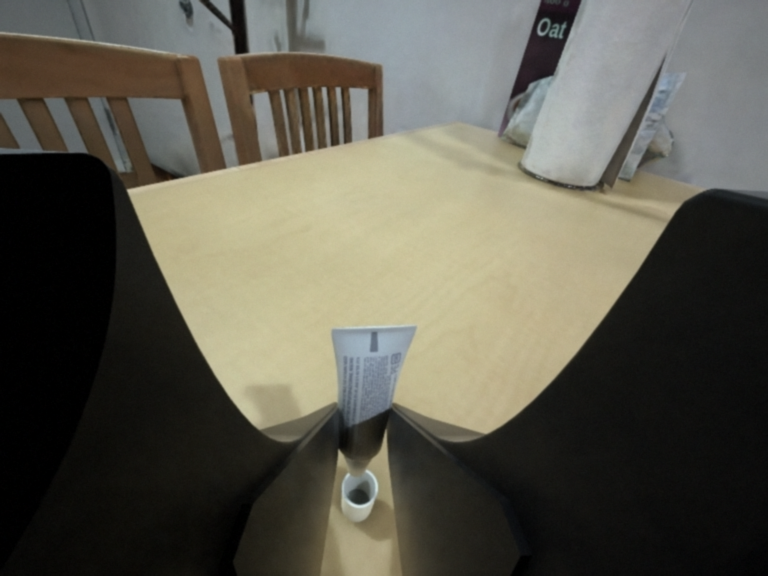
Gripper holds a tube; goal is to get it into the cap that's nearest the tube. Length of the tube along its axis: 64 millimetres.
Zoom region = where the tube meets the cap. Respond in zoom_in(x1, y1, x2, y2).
zoom_in(260, 390, 440, 570)
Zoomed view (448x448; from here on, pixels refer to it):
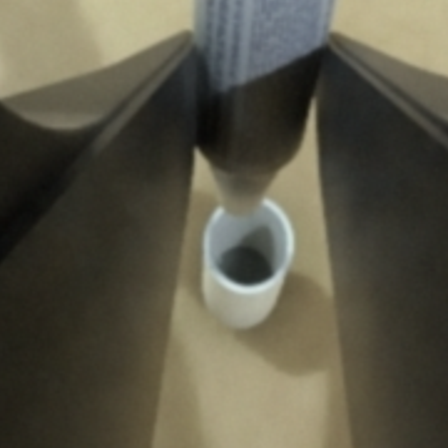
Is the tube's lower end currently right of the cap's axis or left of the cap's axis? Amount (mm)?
Left, 2.7 mm
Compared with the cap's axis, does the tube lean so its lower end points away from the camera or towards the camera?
Towards
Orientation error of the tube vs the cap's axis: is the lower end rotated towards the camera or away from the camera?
Towards
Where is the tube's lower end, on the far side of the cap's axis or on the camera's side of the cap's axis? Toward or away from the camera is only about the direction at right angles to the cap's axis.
Camera's side
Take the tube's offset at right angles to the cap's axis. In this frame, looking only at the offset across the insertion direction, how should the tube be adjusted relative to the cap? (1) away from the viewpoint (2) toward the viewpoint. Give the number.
1
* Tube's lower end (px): (240, 197)
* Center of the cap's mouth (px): (248, 241)
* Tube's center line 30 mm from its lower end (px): (259, 54)
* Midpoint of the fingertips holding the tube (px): (253, 57)
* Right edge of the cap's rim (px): (286, 250)
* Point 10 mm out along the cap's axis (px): (254, 215)
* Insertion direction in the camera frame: [-0.13, 0.78, 0.61]
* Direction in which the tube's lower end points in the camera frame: [-0.12, 0.88, 0.46]
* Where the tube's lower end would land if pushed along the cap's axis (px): (230, 253)
